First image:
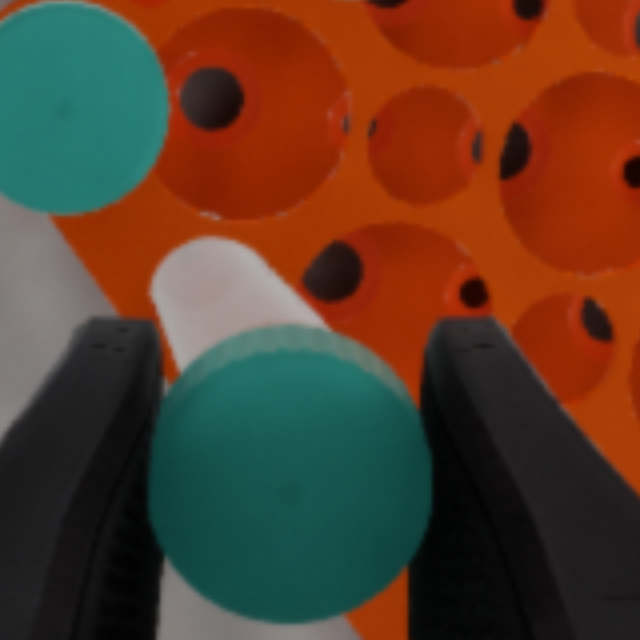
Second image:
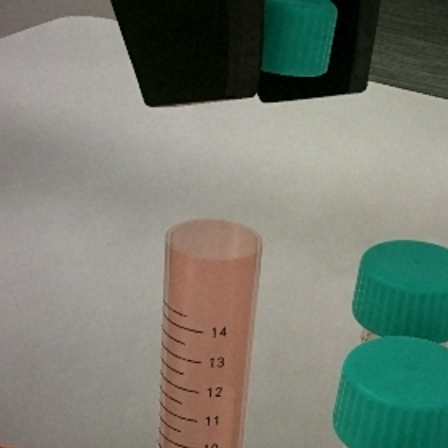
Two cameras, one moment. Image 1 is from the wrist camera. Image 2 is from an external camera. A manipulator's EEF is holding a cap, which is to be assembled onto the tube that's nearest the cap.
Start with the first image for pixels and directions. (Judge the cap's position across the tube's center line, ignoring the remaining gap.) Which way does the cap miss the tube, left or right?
left

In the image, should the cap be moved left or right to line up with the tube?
Right

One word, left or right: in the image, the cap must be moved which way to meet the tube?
right

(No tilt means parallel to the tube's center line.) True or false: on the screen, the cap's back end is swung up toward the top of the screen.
True

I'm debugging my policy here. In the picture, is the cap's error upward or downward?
Upward

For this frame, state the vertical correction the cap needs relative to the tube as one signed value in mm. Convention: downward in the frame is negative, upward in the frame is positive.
-3.8 mm

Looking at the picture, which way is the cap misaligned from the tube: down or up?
Up

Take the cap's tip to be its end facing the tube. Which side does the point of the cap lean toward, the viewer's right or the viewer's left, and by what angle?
The viewer's right, 7°
